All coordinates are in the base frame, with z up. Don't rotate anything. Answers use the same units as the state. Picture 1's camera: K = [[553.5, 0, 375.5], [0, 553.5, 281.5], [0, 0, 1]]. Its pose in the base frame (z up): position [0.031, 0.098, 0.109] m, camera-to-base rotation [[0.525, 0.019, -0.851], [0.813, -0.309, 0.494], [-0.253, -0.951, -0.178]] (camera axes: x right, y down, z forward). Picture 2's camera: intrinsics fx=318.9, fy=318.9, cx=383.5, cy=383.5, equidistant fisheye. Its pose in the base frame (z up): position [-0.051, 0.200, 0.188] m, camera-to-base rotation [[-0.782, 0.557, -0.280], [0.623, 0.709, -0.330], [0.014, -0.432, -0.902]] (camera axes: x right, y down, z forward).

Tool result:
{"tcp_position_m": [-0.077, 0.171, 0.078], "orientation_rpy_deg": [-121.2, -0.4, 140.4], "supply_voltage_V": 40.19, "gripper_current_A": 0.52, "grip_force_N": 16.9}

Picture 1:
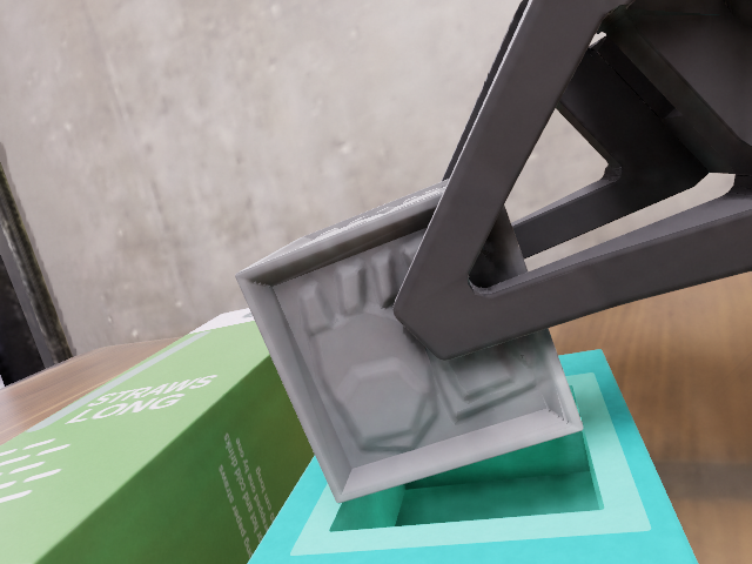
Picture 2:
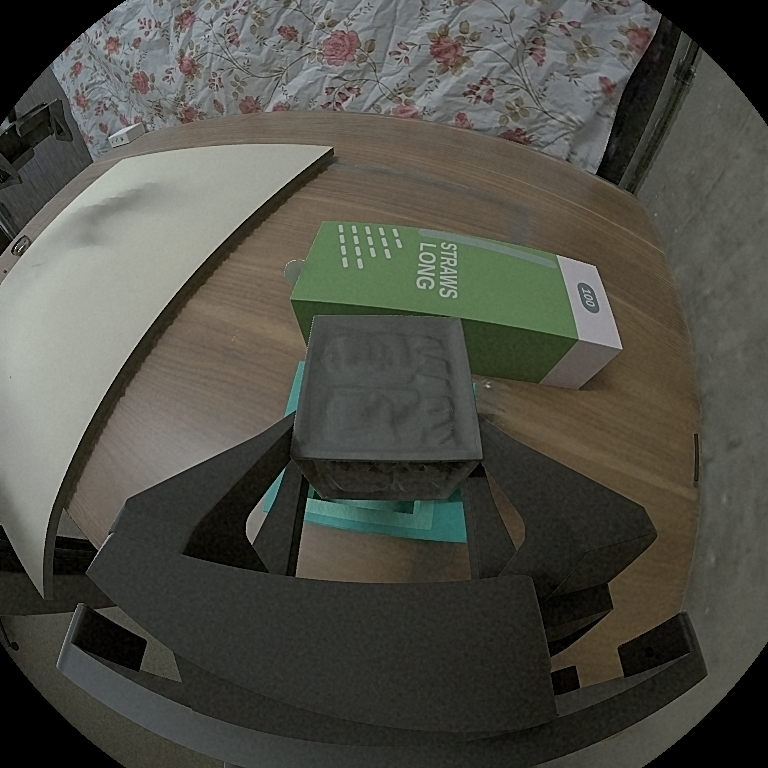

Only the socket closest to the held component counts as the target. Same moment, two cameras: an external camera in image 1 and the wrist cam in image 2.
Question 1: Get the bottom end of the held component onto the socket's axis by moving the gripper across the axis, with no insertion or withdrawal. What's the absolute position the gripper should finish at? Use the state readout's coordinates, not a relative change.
[-0.070, 0.168, 0.078]
